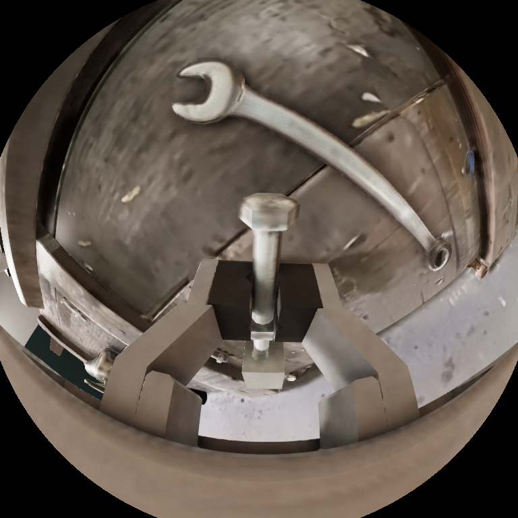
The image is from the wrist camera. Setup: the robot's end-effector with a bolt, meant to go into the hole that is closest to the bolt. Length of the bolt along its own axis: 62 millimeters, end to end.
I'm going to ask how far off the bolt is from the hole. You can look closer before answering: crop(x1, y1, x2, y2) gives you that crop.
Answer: crop(210, 280, 310, 380)
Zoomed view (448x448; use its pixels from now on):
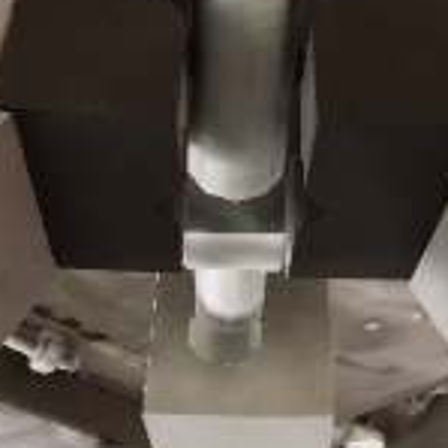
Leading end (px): (228, 308)
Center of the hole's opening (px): (225, 333)
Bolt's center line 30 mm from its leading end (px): (239, 94)
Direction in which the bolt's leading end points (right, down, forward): [-0.02, 0.83, 0.56]
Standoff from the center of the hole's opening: 3.6 mm
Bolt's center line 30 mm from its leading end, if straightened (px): (212, 97)
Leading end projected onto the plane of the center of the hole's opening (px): (230, 325)
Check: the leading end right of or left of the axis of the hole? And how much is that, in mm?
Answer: Right, 0.5 mm
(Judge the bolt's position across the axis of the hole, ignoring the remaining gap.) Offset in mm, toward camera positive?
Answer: -0.8 mm
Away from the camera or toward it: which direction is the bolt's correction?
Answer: Toward the camera.
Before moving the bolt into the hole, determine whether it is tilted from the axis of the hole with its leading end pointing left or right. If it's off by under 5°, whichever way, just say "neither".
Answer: neither
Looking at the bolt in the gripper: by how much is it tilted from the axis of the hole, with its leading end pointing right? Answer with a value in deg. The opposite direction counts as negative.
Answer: -4
